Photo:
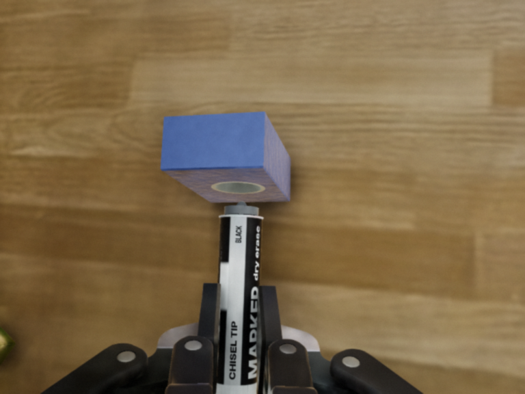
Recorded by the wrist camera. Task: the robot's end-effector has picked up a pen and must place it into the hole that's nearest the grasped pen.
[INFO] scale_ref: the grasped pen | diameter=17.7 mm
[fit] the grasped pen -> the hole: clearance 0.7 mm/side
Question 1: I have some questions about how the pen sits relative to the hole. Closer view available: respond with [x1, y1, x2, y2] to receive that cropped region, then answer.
[90, 104, 380, 394]
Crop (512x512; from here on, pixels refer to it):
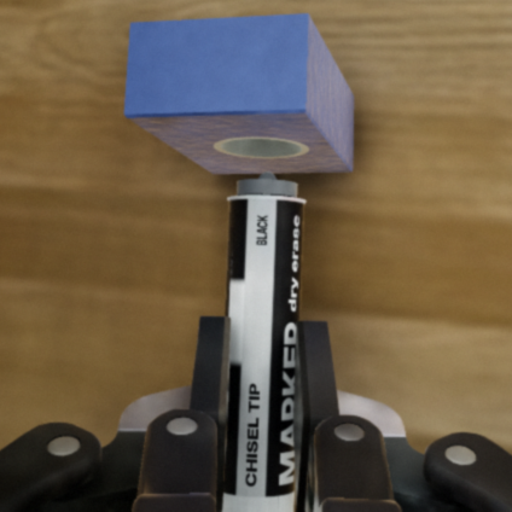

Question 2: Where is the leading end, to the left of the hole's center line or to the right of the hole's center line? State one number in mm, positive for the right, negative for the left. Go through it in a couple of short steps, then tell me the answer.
Leading end at (267, 171), hole at (261, 148)
Gap along the axis ≈ 6.8 mm
Pushed straight in, it lands at (268, 142)
Its miss has a component of 7.1 px to the right
Scale that way ≈ 4.32 px/mm
Offset = 7.1 / 4.32 = 1.6 mm
Final answer: +1.6

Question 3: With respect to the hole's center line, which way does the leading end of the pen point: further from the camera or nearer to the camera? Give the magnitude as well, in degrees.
Nearer, 4°

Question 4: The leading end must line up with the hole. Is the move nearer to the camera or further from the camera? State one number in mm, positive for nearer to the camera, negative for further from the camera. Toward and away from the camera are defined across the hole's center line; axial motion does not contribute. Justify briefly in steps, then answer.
Leading end at (267, 171), hole at (261, 148)
Gap along the axis ≈ 6.8 mm
Pushed straight in, it lands at (268, 142)
Its miss has a component of 6.1 px nearer to the camera
Scale that way ≈ 0.96 px/mm
Offset = 6.1 / 0.96 = 6.4 mm
Final answer: -6.4

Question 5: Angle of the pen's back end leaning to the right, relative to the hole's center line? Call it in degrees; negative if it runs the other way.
0
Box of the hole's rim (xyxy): [220, 138, 302, 156]
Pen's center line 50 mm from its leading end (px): (258, 397)
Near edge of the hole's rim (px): (261, 138)
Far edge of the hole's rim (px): (261, 156)
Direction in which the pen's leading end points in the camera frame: [0.03, -0.99, 0.14]
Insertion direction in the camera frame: [0.03, -0.98, 0.20]
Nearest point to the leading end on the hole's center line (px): (260, 176)
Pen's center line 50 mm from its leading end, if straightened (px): (259, 399)
